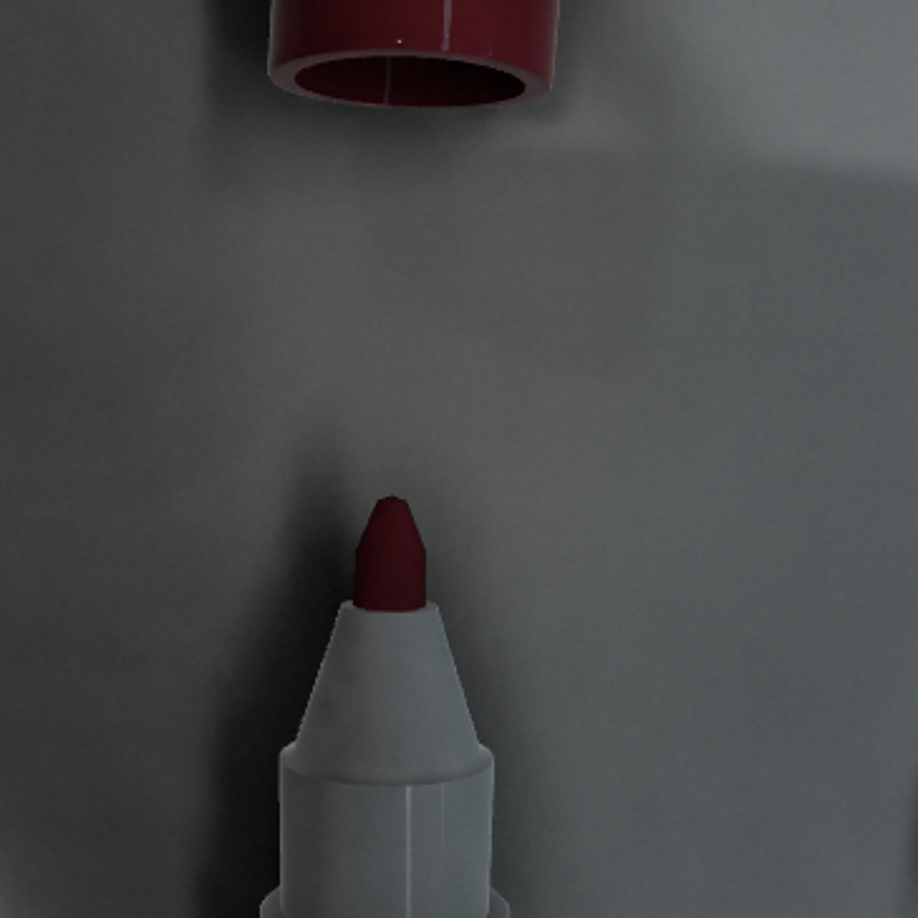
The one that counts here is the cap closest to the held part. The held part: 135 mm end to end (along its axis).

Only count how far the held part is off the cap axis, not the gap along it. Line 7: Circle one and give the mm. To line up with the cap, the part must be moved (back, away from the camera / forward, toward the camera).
Back, away from the camera, 2 mm

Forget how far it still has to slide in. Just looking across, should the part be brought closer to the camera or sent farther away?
farther away
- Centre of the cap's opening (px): (410, 82)
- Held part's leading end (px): (392, 495)
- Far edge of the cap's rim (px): (408, 105)
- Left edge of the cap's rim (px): (293, 79)
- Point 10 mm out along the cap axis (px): (398, 258)

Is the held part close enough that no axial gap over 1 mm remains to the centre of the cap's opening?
No
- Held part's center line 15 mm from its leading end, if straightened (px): (381, 763)
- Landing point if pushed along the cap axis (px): (416, 75)
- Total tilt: 1.1°
